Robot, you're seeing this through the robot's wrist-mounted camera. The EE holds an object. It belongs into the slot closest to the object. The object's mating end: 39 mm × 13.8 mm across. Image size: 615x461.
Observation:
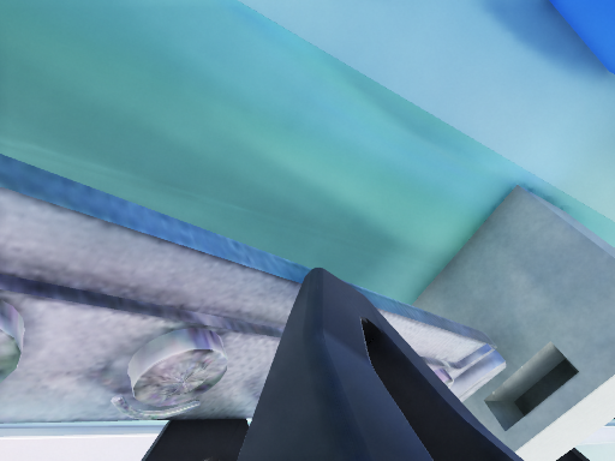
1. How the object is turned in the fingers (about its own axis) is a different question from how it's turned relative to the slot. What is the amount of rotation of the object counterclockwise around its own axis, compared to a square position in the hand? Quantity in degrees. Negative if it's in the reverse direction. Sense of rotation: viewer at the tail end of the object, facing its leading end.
+3
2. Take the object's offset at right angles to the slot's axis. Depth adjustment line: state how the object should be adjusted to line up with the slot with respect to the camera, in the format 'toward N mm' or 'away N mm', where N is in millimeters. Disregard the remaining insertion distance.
toward 10.6 mm
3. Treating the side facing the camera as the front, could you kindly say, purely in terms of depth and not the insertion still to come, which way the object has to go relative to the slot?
Toward the front
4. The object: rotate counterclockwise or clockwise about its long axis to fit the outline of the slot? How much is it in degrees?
clockwise, 1°
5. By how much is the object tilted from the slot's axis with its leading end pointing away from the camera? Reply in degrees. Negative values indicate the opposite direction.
+14
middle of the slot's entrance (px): (527, 387)
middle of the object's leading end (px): (460, 379)
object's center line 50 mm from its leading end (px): (395, 371)
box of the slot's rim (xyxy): [483, 341, 579, 431]
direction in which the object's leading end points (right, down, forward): [0.65, 0.30, 0.70]
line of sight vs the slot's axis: 28°
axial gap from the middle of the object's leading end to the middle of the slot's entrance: 29.8 mm
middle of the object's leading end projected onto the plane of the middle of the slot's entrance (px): (502, 383)
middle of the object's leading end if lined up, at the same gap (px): (485, 383)
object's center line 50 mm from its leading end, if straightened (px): (365, 370)
